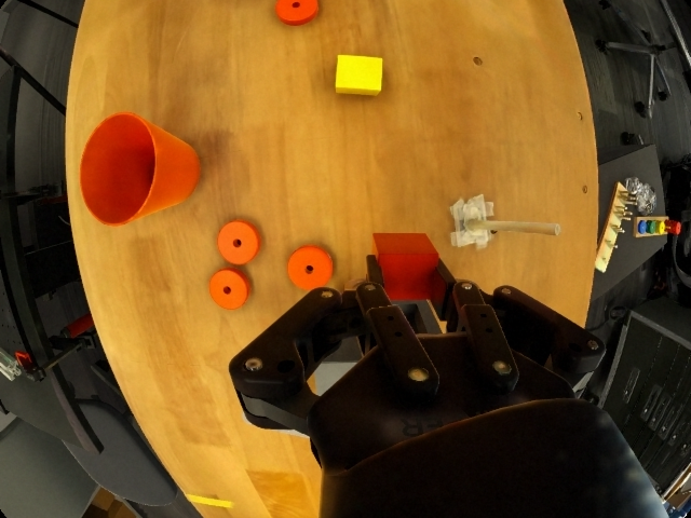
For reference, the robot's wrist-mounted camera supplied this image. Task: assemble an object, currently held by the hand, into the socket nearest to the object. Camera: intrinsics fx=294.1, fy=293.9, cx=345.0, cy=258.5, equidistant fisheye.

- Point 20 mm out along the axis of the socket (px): (399, 294)
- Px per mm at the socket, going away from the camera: 0.9
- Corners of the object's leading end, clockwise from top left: (371, 273), (421, 273), (434, 300), (375, 301)
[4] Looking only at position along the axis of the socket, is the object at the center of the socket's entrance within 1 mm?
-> No
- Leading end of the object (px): (400, 286)
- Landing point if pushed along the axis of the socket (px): (396, 328)
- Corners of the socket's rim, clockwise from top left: (368, 305), (416, 303), (428, 333), (374, 336)
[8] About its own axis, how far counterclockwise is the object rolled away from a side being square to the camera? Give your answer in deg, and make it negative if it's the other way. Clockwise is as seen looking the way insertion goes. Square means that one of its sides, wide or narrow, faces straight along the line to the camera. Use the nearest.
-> 12
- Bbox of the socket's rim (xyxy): [368, 303, 428, 336]
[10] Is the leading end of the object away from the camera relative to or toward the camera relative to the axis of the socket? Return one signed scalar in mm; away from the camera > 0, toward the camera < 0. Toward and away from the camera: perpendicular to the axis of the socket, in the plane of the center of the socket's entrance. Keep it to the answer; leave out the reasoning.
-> -10.3
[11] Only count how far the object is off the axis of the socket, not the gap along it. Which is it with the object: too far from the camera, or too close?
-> Too close to the camera, 10.3 mm.
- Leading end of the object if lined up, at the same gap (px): (401, 277)
